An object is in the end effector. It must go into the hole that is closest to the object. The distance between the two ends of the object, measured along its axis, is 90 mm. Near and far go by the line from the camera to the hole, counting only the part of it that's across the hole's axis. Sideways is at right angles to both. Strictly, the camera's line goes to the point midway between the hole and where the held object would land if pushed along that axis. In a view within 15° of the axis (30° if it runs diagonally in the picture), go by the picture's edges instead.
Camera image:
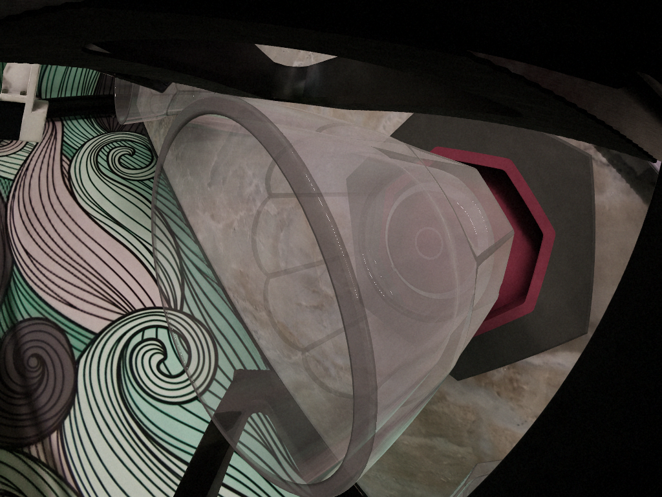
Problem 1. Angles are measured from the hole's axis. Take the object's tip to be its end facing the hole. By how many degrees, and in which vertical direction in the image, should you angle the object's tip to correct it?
2° up
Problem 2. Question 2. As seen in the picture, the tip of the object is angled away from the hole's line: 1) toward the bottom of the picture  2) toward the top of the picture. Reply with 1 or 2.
1
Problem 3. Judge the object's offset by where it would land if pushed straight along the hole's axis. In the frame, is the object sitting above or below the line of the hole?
Above
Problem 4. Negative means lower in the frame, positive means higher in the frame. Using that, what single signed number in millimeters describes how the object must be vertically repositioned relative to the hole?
-5.2 mm
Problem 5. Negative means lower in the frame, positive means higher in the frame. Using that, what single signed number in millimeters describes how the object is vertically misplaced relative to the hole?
+5.2 mm
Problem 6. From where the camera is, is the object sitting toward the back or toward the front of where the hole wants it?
back
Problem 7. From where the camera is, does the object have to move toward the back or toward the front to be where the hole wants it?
front
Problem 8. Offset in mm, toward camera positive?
-5.7 mm
